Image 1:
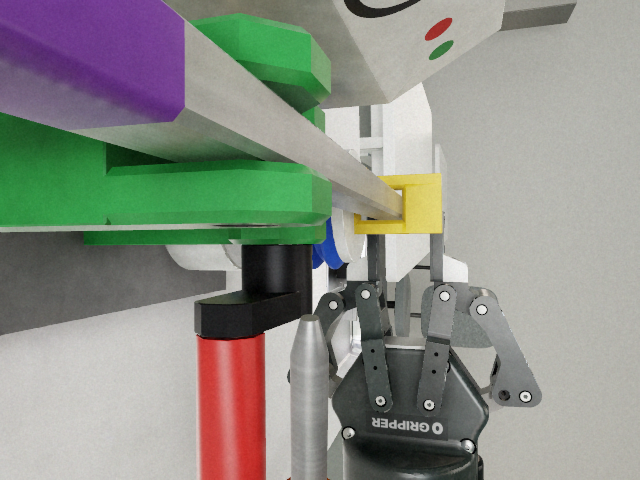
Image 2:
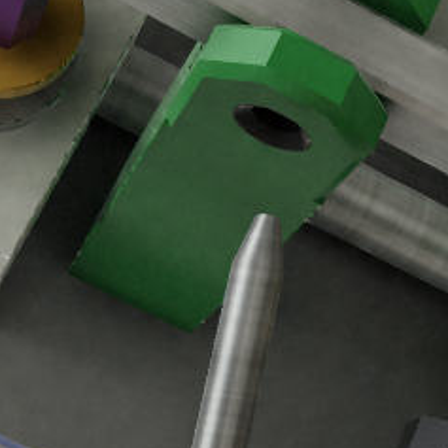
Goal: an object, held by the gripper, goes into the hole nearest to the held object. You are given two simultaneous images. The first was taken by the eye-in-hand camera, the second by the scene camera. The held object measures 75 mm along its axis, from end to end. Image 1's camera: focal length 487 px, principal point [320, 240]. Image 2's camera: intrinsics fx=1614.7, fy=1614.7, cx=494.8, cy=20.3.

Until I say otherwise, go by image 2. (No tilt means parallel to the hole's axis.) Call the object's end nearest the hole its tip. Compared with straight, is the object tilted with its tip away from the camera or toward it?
It's tilted with its tip toward the camera.

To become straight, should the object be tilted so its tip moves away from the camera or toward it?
It should be tilted so its tip moves away from the camera.

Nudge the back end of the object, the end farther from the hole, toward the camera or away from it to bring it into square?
Toward the camera

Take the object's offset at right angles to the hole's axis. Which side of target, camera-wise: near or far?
Near.

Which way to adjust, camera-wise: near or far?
Far.

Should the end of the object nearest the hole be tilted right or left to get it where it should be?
right

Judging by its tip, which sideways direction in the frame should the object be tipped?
Right

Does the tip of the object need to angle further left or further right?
Further right

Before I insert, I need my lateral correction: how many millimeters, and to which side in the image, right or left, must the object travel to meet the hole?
4.3 mm, left
